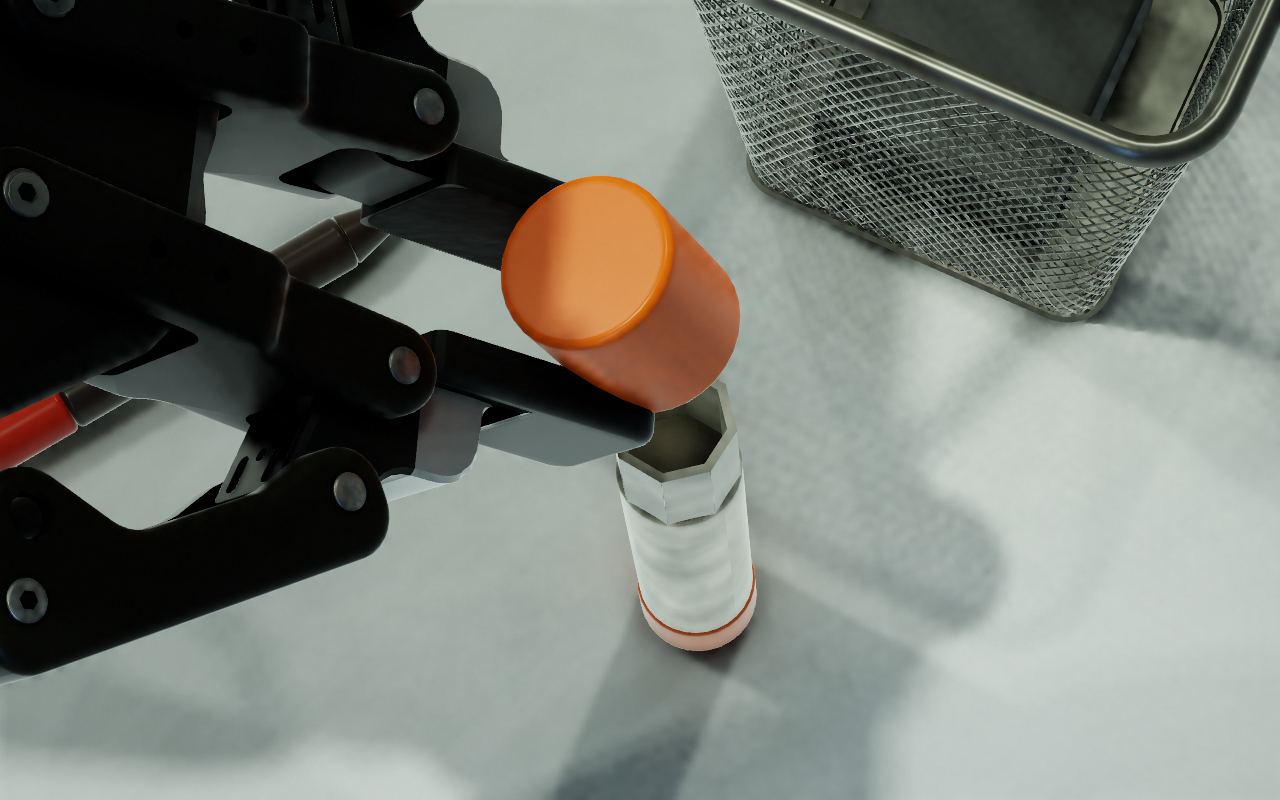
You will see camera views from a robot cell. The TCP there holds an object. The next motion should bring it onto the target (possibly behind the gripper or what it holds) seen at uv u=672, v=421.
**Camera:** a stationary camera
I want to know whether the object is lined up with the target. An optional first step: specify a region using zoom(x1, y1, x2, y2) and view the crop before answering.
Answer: zoom(440, 90, 840, 490)
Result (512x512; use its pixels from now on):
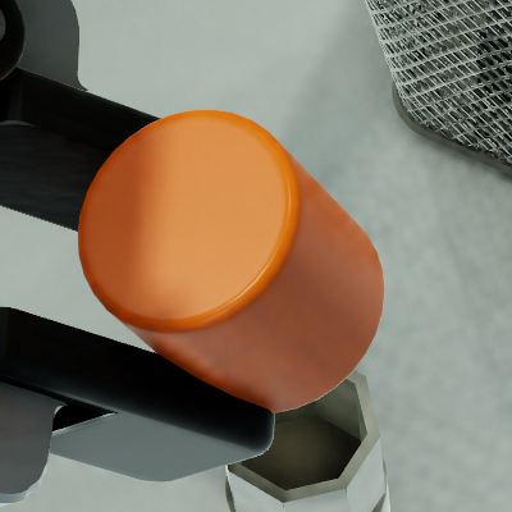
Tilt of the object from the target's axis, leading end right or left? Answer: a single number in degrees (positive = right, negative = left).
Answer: 19
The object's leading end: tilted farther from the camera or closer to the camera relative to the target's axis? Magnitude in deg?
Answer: 4 degrees closer
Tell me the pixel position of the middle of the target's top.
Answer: (297, 424)
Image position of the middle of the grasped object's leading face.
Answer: (280, 308)
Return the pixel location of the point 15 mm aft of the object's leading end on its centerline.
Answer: (226, 257)
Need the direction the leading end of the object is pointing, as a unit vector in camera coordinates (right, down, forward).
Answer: [0.38, 0.33, 0.87]
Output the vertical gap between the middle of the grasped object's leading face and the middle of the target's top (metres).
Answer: 0.0381
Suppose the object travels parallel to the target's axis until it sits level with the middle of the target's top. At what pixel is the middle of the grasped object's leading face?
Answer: (295, 425)
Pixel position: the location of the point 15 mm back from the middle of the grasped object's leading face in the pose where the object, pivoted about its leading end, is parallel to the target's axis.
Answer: (274, 257)
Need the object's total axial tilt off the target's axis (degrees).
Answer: 19
